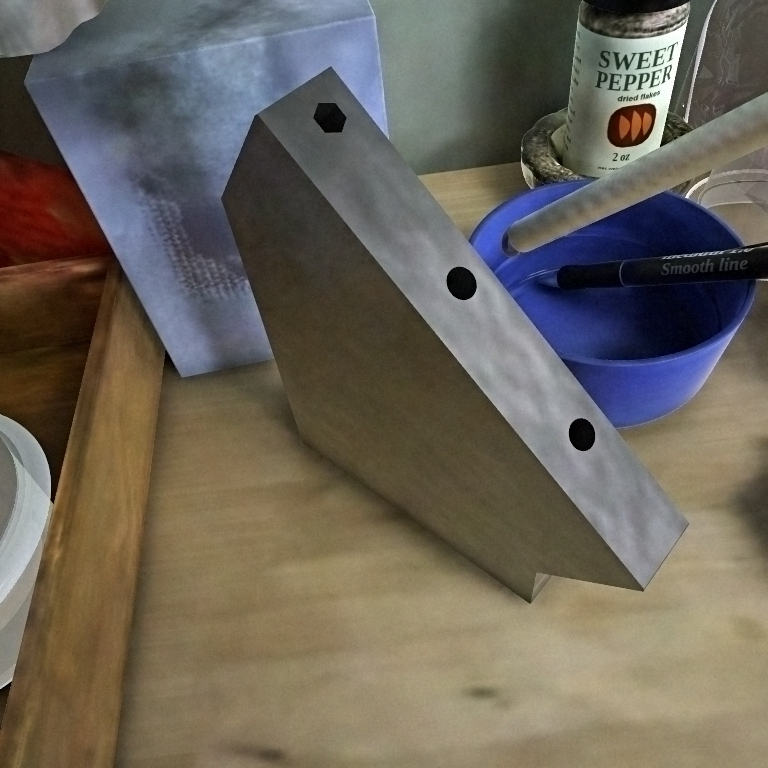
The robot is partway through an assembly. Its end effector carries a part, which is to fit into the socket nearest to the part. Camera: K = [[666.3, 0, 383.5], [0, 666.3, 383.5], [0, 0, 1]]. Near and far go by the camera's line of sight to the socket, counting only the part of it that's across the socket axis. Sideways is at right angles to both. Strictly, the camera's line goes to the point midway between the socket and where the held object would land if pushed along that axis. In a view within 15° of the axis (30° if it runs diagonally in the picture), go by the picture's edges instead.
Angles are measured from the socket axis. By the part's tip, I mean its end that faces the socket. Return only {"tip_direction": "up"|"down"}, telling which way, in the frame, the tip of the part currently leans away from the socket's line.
{"tip_direction": "up"}
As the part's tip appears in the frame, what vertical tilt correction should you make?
Tip tilted down
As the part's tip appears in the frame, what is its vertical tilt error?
Tip tilted up
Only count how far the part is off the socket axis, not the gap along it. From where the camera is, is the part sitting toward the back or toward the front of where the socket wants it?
front
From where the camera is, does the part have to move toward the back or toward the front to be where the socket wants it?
back
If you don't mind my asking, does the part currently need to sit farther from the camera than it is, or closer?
farther
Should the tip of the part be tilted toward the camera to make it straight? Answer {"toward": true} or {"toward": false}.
{"toward": false}
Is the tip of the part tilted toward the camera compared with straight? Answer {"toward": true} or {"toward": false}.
{"toward": true}
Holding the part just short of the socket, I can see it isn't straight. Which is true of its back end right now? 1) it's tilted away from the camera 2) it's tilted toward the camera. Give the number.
1
